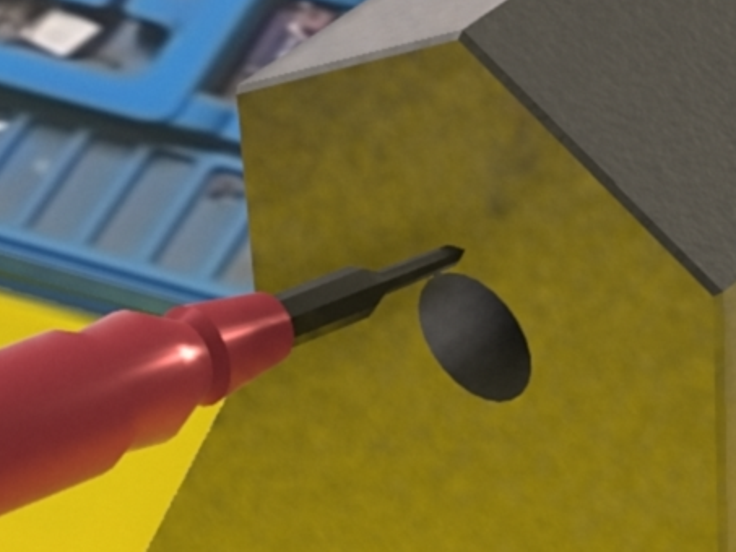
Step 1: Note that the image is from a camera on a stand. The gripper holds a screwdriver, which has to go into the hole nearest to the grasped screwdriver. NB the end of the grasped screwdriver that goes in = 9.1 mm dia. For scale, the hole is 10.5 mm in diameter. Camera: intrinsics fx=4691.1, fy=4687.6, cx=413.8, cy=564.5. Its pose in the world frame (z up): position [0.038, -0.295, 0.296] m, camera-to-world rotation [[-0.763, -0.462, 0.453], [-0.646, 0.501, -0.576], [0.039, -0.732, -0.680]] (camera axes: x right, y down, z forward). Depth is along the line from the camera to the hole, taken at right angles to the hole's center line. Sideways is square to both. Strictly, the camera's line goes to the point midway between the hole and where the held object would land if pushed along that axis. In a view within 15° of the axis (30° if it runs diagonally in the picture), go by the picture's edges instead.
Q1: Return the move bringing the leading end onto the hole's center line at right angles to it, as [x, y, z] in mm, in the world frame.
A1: [-0.1, 0.0, -9.0]
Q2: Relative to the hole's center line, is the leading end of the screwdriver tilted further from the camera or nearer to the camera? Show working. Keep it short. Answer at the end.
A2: If it were straight, the screwdriver would be seen about 52° from end-on
It's seen about 46° from end-on
Its rear end leans 52 - 46 = 6° nearer to the camera, so its leading end points further from the camera
Answer: Further
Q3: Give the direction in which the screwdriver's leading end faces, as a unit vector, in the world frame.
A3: [-0.07, -0.98, -0.20]
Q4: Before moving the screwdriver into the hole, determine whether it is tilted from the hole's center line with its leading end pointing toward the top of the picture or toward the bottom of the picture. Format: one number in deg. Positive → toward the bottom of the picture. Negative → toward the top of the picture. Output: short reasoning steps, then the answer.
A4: Leading end at x=465, y=249
30 mm back along its center line: x=161, y=369
If it were straight, that would be at x=177, y=458
The difference has a component of 80.7 px toward the top of the picture
At about 15.14 px/mm, that's 80.7 / 15.14 = 5.3 mm
Its rear end leans asin(5.3 / 30) = 10° that way, so its leading end points toward the bottom of the picture
Answer: 10
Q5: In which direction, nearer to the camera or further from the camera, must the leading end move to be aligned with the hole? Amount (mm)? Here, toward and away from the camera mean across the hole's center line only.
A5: Further, 7.2 mm
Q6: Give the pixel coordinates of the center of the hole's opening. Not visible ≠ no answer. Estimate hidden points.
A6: x=474, y=337
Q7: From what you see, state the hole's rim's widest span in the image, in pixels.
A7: 148 px
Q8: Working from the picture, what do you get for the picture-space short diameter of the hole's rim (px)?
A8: 90 px
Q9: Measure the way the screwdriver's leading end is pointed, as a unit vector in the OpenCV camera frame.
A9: [0.68, -0.31, 0.67]
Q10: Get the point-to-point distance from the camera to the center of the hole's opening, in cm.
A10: 33.6 cm
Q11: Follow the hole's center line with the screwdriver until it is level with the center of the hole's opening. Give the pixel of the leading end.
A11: x=479, y=239
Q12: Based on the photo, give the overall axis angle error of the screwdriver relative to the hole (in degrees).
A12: 12°
